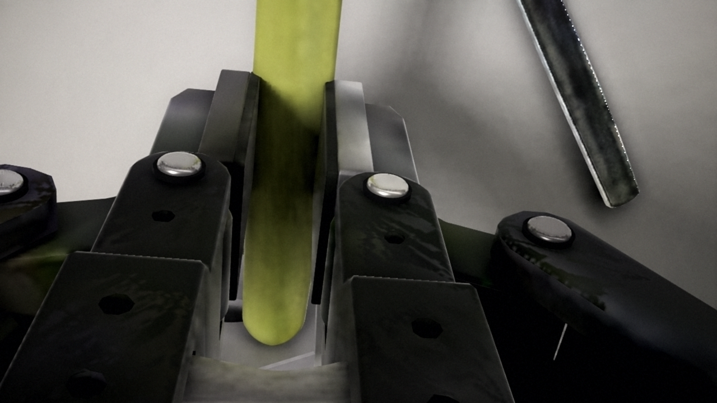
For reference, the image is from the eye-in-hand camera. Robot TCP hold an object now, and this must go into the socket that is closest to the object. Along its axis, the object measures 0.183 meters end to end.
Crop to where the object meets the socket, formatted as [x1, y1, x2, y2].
[120, 113, 410, 403]
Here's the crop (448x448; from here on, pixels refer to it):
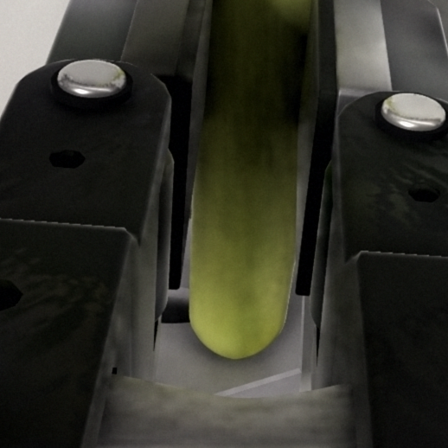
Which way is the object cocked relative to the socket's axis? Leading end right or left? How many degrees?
Right, 0.4 degrees
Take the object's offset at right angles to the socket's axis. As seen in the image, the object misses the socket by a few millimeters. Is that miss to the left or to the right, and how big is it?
To the right, 9.6 mm
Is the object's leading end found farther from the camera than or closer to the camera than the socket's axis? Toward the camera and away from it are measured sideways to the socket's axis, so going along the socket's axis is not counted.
Closer
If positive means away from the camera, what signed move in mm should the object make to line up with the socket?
+8.6 mm
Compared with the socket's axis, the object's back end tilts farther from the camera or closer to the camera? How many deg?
Closer, 0.8 degrees
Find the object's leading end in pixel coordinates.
[235, 342]
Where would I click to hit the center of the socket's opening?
[167, 304]
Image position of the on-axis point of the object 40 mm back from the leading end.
[256, 85]
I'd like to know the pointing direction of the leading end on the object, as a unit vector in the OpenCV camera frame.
[-0.12, 0.85, 0.51]
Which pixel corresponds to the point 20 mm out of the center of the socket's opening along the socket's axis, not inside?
[173, 186]
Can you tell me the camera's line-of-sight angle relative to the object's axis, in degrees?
48.4 degrees
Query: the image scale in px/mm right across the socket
7.2
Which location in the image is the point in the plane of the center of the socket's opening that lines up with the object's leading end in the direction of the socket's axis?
[234, 347]
